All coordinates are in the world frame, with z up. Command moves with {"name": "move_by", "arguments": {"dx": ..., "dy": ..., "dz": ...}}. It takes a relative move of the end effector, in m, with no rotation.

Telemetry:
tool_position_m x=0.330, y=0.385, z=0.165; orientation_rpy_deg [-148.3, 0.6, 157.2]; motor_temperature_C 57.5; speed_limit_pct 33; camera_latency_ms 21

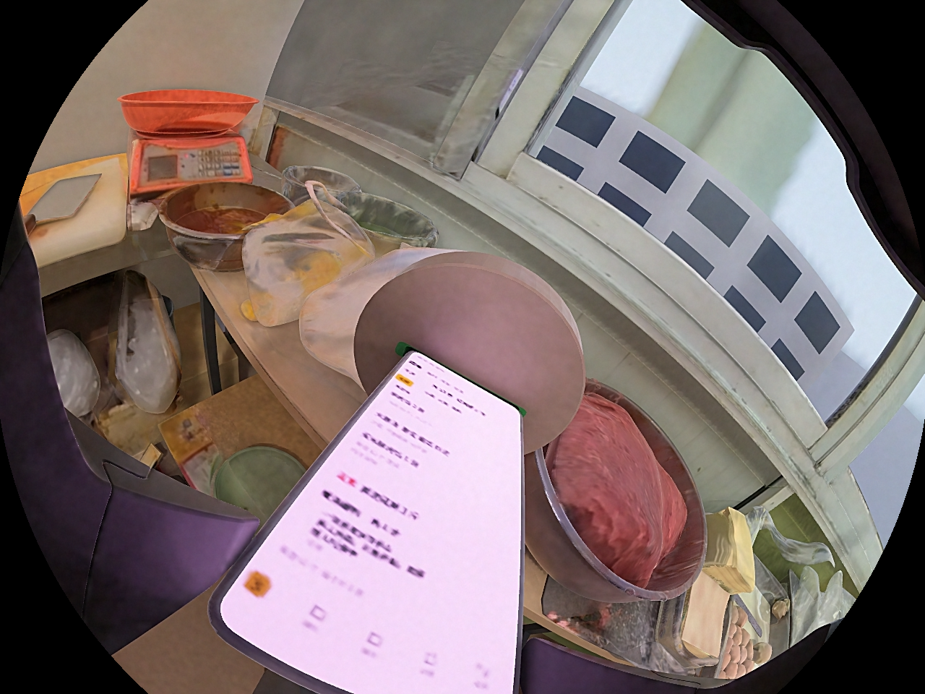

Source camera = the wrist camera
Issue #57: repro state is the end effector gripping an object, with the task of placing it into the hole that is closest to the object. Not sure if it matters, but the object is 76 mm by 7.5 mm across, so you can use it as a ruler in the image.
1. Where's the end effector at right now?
x=0.330, y=0.385, z=0.165
